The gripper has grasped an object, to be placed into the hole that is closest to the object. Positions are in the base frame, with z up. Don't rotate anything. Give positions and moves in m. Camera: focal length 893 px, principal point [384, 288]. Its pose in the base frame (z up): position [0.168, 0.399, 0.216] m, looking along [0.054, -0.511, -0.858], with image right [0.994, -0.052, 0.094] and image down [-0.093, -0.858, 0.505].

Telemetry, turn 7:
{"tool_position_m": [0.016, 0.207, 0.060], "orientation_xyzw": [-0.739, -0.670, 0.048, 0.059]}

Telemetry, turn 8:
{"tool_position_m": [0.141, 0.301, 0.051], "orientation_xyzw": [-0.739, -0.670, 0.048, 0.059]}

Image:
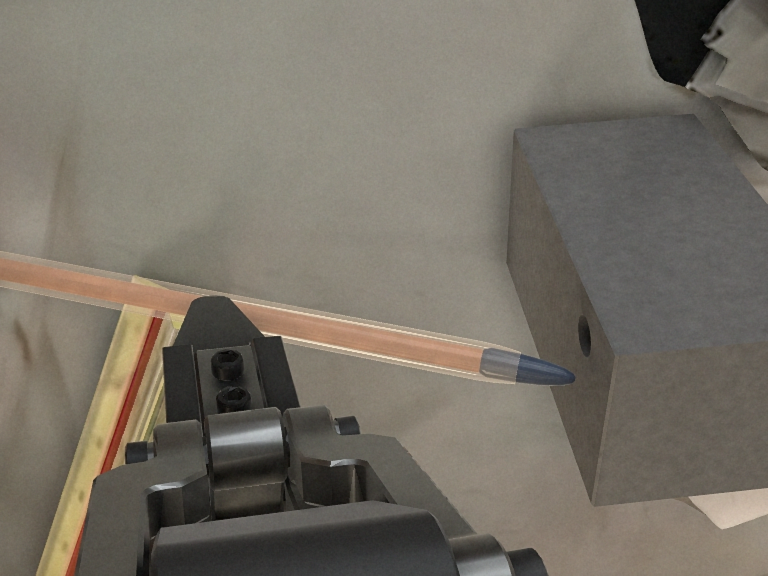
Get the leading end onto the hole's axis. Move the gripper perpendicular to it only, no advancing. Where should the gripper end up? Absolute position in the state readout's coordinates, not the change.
[0.141, 0.306, 0.044]

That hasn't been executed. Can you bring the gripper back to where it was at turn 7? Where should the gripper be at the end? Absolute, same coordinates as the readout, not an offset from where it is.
[0.016, 0.207, 0.060]
